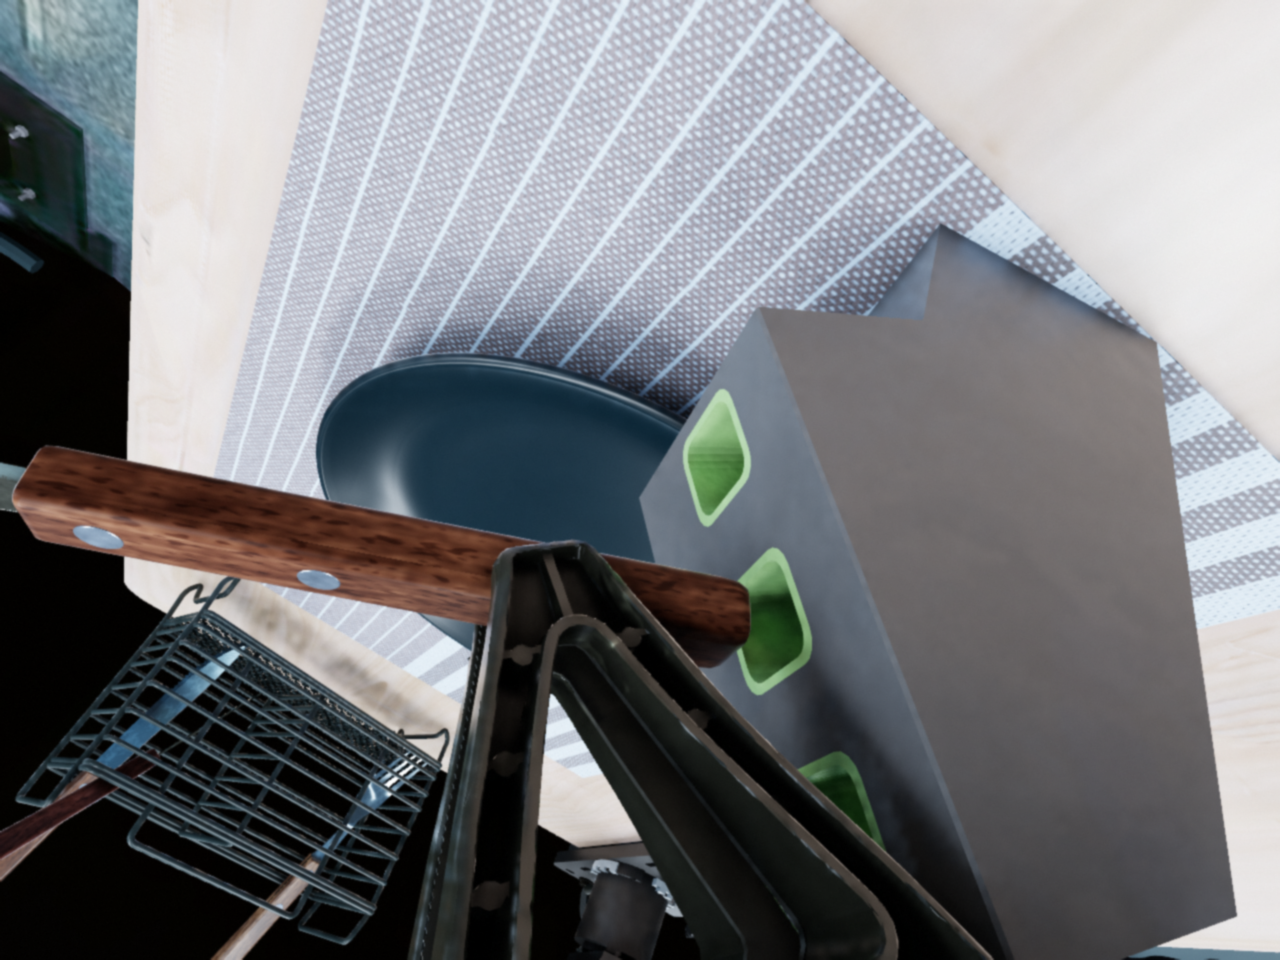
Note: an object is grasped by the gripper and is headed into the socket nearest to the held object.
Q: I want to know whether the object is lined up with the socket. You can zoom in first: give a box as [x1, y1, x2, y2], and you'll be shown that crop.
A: [630, 460, 940, 770]
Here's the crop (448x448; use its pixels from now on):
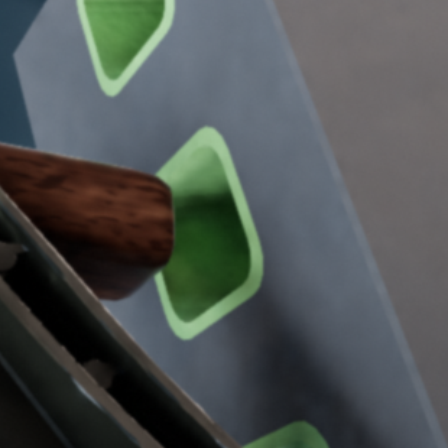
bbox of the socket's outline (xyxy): [141, 133, 259, 331]
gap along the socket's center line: 9.6 mm
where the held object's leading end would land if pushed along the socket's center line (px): (225, 235)
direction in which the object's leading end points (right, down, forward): [0.95, 0.22, 0.23]
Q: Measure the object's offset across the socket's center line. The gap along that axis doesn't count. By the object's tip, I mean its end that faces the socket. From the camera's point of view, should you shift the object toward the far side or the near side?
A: The far side
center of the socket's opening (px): (194, 235)
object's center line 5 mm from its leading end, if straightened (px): (112, 246)
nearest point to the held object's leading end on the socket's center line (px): (124, 242)
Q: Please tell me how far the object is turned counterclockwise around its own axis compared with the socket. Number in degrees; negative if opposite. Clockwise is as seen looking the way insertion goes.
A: 0
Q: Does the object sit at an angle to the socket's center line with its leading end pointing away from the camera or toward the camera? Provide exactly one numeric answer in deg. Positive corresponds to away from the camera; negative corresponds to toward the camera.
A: -6
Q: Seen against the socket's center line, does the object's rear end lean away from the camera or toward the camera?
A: away
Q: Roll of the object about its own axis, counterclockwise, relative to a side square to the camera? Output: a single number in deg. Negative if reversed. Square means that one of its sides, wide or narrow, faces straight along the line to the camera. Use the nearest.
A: +26
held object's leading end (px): (152, 242)
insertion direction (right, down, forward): [0.92, -0.01, 0.38]
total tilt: 16 degrees
